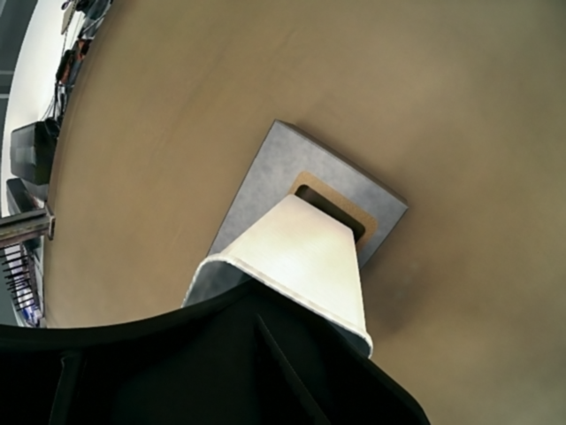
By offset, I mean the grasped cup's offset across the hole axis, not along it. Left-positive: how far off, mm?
3.6 mm
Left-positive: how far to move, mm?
-3.6 mm
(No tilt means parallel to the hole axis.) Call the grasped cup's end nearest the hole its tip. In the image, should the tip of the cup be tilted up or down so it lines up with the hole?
down
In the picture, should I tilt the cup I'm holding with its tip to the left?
No
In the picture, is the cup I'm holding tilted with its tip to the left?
Yes
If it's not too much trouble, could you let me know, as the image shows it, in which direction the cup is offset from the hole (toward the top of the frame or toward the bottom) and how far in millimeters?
Toward the bottom of the frame, 1.7 mm
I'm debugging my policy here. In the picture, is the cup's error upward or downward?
Downward
